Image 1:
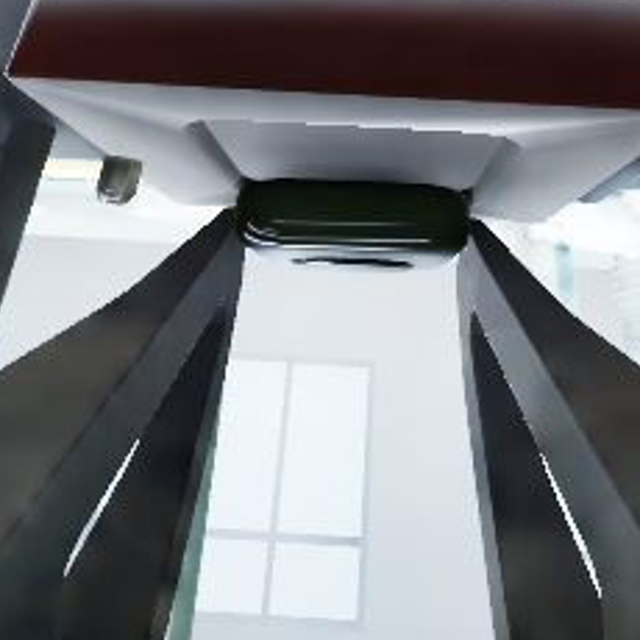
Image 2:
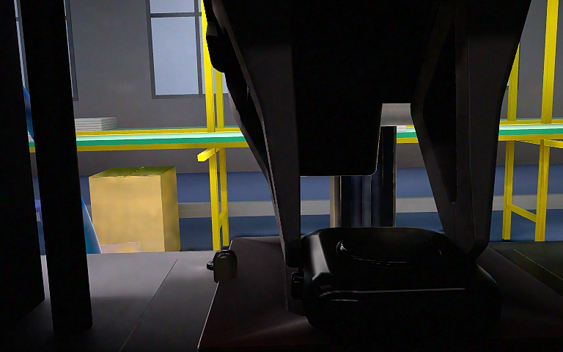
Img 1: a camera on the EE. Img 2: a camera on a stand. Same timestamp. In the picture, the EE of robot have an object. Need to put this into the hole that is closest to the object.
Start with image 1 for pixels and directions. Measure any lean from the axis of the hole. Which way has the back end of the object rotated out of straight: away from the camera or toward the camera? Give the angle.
Away from the camera, 2°

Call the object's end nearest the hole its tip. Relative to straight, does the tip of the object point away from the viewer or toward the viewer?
toward

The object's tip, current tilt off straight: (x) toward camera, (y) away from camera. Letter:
x

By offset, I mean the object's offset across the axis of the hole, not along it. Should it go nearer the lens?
Yes

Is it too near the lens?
No
